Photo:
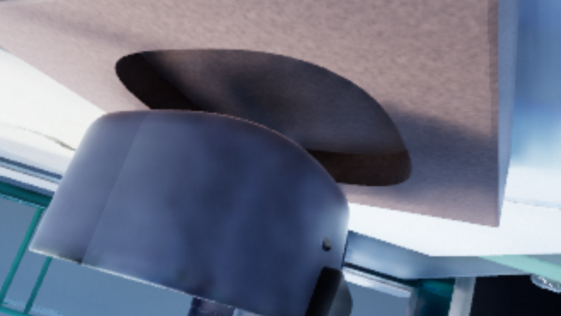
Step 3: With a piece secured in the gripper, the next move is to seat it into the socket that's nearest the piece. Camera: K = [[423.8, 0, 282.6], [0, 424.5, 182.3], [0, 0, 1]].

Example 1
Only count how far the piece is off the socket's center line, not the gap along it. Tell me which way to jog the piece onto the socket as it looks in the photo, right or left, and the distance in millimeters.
Right, 9 millimeters
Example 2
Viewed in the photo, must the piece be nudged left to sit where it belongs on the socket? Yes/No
No
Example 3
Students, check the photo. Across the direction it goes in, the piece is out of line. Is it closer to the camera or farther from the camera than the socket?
Farther
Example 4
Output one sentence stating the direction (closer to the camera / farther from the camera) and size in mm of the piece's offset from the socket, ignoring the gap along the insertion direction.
The piece is 13 mm farther from the camera.
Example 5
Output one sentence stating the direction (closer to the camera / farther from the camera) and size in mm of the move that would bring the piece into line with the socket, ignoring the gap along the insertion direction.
Move it 13 mm closer to the camera.
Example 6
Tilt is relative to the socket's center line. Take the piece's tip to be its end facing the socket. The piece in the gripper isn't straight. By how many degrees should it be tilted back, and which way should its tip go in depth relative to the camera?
4°, tip toward the camera
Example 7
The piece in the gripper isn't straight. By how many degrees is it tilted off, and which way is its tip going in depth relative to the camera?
4°, tip away from the camera
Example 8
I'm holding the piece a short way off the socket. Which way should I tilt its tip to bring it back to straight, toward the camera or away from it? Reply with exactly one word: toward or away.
toward
